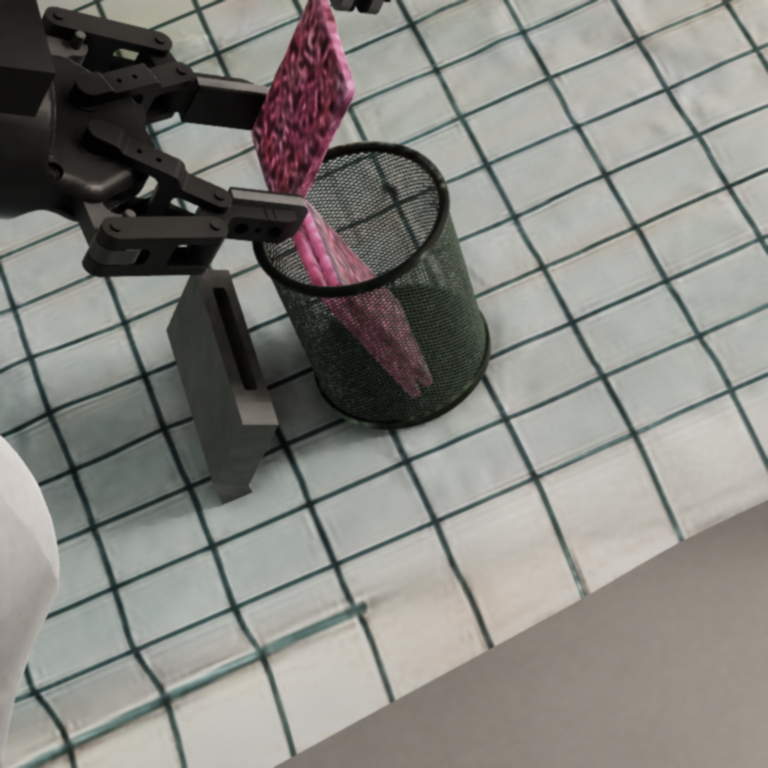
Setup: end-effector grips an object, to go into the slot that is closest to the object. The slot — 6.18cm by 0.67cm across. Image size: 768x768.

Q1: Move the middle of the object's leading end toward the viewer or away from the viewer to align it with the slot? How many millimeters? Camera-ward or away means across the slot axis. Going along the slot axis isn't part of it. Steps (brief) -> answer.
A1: Leading end at [269, 183], slot at [234, 338]
Gap along the axis ≈ 66.4 mm
Pushed straight in, it lands at [224, 283]
Its miss has a component of 45.7 px away from the viewer
Scale that way ≈ 1.5 px/mm
Offset = 45.7 / 1.5 = 30.5 mm
Answer: toward, 30.5 mm
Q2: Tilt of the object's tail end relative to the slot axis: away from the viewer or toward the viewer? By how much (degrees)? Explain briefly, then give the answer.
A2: If it were straight, the object would be seen about 49° from end-on
It's seen about 49° from end-on
Its tail end leans 49 - 49 = 0°
Answer: 0°
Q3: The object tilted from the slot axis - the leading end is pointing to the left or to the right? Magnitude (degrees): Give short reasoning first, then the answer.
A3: Leading end at [269, 183]
50 mm back along its center line: [304, 104]
If it were straight, that would be at [305, 103]
The difference has a component of 0.0 px to the left
At about 2.31 px/mm, that's 0.0 / 2.31 = 0.0 mm
Its tail end leans asin(0.0 / 50) = 0° that way
Answer: 0°
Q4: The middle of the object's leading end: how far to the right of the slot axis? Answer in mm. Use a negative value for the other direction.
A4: -14.6
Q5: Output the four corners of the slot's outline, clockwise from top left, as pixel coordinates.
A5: [211, 287], [225, 287], [258, 390], [244, 390]
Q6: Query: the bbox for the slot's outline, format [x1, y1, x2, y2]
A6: [211, 287, 258, 390]
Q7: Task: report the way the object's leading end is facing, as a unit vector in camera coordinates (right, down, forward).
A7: [-0.33, 0.64, 0.69]
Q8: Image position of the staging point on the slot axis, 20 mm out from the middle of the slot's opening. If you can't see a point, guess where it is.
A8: [248, 308]
